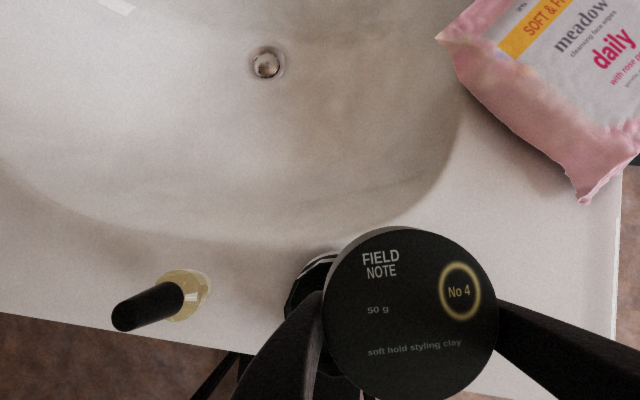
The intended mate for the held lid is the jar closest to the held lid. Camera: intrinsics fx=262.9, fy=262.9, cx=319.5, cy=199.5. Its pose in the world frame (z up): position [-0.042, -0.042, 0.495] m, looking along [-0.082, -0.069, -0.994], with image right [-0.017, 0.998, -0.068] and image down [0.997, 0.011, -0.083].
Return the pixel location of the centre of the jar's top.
(340, 318)
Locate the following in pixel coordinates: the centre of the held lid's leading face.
(397, 300)
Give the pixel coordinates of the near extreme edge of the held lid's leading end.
(374, 228)
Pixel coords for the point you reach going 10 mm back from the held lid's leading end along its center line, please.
(403, 308)
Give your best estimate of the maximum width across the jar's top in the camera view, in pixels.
119 px
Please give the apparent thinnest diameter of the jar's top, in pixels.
113 px
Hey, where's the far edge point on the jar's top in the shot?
(358, 377)
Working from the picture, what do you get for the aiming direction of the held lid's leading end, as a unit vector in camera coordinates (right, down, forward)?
[0.03, 0.01, 1.00]
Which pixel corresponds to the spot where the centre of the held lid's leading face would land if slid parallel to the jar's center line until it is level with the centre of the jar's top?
(389, 289)
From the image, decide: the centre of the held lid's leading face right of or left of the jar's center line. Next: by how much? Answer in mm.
right, 31.7 mm
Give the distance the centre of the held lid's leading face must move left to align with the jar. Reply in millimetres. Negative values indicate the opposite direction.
31.7
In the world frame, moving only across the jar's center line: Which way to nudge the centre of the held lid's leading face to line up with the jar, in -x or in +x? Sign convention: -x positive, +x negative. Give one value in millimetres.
-17.2
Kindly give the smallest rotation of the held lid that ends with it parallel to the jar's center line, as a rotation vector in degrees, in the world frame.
[2, -4, 0]
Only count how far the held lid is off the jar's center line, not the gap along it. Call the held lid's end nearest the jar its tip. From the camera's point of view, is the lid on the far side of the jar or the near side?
The near side
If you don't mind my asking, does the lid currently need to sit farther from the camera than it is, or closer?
farther
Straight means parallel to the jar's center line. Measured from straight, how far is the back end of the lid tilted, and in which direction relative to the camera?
4.4°, away from the camera
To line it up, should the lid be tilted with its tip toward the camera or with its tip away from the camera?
Tilt it 4.4° with its tip away from the camera.
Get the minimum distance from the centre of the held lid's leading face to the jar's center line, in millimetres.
32.6 mm
